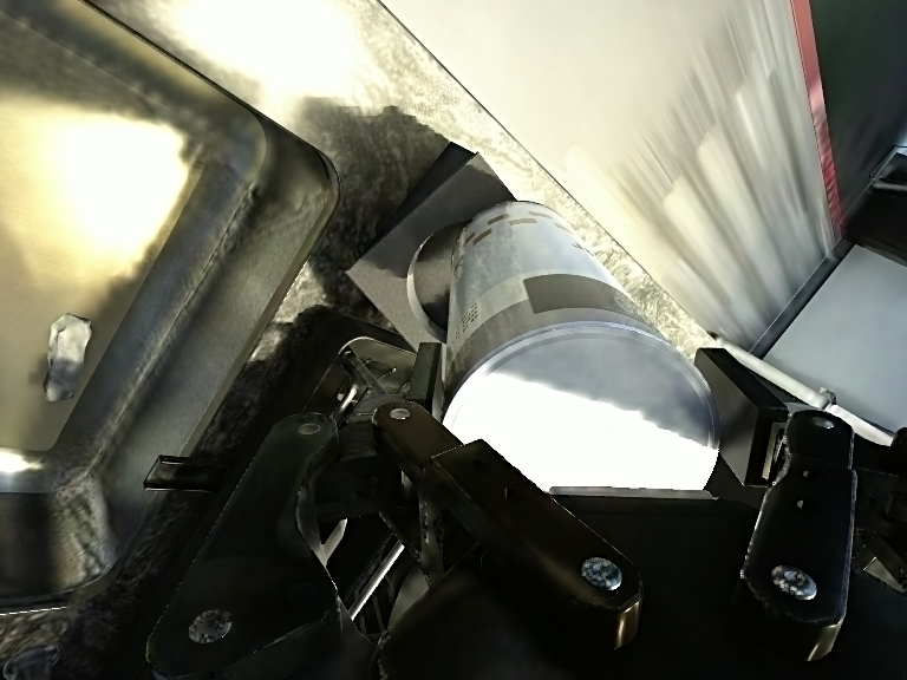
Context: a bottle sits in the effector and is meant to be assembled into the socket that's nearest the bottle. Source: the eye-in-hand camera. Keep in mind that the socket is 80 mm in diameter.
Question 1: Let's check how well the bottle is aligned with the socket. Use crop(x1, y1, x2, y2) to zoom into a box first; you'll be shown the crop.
crop(380, 40, 860, 520)
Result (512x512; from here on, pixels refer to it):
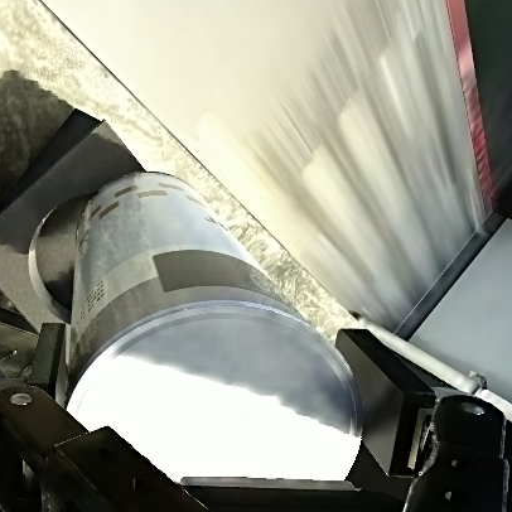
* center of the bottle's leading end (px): [145, 241]
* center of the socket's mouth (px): [97, 264]
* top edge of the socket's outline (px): [97, 193]
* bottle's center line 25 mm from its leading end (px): [149, 256]
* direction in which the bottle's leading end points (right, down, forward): [0.01, -0.41, 0.91]
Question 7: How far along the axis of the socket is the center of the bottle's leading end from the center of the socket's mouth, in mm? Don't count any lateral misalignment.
Hard to tell when looking along the axis: about 7 to 41 mm. A side view would help.
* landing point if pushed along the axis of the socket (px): [143, 237]
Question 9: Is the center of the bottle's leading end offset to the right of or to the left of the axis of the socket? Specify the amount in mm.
26.3 mm right
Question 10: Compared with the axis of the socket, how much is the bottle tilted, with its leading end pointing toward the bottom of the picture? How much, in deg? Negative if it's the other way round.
-8
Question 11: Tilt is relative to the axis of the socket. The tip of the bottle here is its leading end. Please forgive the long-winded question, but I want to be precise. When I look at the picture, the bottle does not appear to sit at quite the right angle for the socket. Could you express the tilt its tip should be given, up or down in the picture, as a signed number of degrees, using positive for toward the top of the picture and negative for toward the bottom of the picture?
-8°
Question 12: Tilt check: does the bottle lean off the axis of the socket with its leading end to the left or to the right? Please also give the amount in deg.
3° left
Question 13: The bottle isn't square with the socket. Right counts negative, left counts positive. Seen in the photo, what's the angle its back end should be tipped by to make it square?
3°
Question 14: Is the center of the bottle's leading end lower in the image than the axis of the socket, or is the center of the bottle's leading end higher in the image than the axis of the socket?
higher
